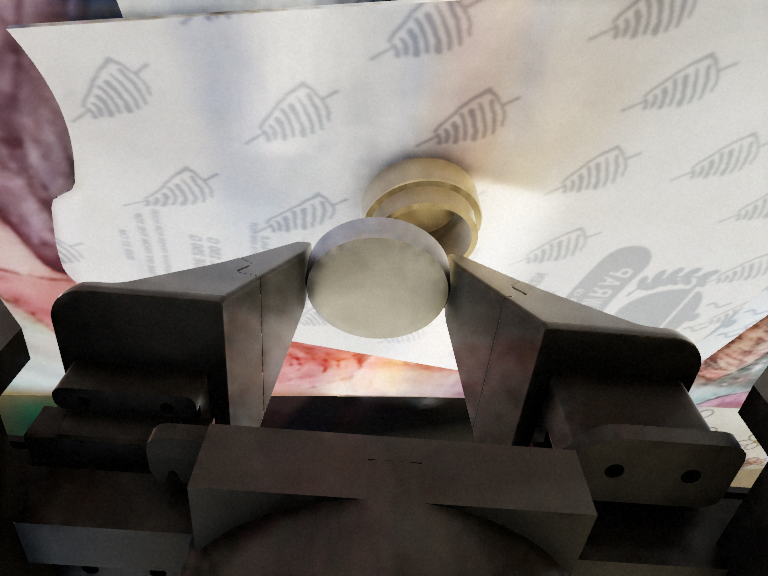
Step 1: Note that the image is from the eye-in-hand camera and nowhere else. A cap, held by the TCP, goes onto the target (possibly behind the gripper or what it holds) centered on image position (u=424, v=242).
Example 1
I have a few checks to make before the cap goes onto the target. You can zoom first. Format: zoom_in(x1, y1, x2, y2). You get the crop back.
zoom_in(180, 0, 600, 420)
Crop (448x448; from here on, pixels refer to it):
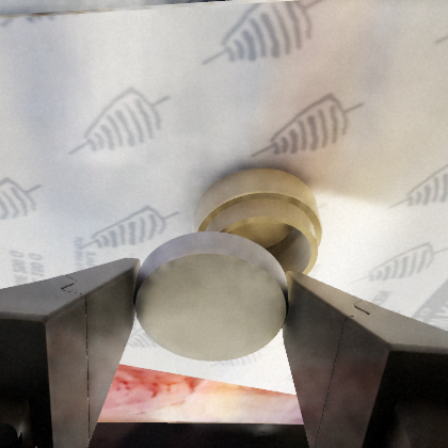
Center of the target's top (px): (260, 258)
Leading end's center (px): (211, 290)
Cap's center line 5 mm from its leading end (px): (211, 303)
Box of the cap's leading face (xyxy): [136, 230, 287, 341]
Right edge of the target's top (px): (318, 251)
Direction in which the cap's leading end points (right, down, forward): [0.03, -0.70, 0.72]
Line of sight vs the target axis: 46.8 degrees
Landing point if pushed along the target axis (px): (207, 239)
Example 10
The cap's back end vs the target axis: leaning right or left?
Left
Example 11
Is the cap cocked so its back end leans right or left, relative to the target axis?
Left
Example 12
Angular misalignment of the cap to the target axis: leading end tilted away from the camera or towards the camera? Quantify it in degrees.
7.0 degrees away
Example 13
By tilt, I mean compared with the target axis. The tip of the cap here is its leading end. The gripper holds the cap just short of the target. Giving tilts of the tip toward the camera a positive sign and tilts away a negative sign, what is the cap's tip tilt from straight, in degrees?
-7.0°
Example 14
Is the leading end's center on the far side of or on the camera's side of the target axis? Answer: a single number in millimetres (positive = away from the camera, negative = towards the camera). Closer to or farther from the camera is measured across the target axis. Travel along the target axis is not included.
-10
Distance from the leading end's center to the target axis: 18 mm
